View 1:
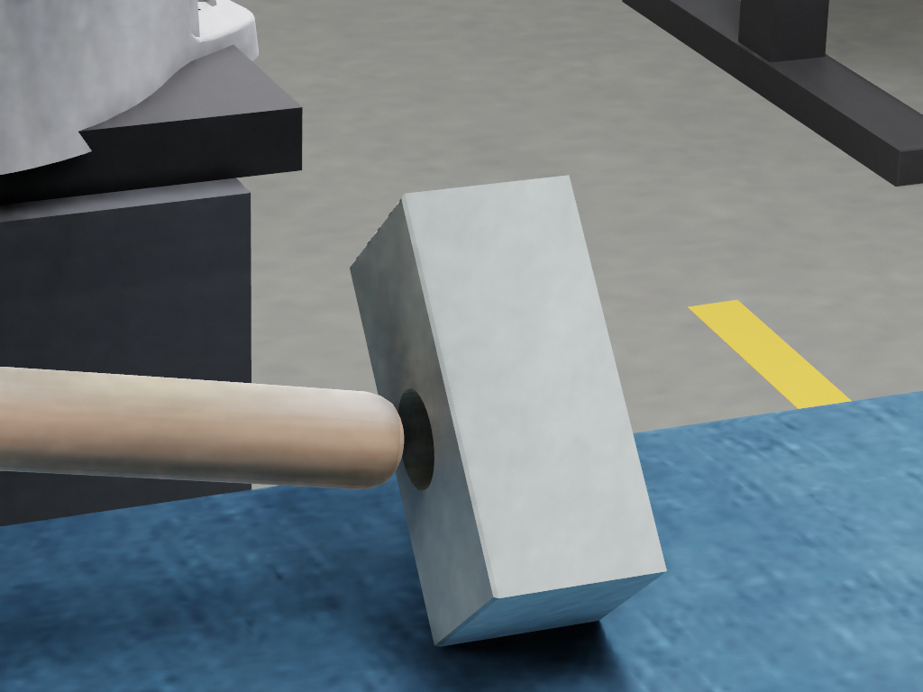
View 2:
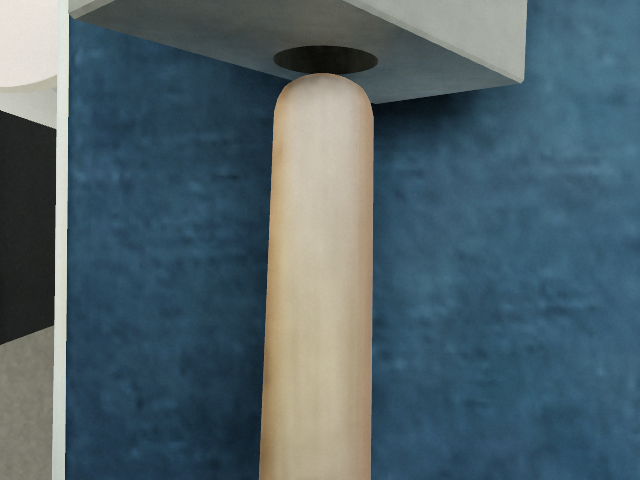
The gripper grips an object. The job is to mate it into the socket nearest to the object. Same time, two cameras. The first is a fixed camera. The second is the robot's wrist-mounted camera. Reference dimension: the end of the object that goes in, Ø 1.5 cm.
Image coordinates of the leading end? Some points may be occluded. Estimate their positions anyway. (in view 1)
(393, 442)

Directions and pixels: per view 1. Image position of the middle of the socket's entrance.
(415, 439)

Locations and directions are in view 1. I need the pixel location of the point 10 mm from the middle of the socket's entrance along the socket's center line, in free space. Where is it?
(353, 448)

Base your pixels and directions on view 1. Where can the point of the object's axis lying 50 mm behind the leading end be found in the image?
(74, 424)

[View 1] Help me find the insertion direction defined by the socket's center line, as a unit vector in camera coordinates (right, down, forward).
[0.93, -0.12, 0.34]

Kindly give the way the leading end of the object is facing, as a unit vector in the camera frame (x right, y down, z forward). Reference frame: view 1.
[0.91, 0.07, 0.41]

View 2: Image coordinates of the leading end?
(324, 85)

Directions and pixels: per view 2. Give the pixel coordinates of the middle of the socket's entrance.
(325, 61)

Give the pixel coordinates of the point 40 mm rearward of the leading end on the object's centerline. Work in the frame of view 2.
(312, 356)

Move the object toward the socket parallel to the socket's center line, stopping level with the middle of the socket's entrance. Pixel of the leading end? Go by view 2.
(325, 61)

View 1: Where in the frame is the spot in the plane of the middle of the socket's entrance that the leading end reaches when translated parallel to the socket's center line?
(415, 439)

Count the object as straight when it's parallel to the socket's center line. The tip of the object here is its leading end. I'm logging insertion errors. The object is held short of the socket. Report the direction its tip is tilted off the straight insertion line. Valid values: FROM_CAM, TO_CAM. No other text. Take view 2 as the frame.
FROM_CAM

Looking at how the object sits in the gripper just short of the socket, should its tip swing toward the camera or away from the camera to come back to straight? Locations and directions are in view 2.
Its tip should swing 11.4° toward the camera.

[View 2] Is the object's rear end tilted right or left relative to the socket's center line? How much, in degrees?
Left, 0.7°

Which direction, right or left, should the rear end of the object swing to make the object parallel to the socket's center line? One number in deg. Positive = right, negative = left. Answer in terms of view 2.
0.7
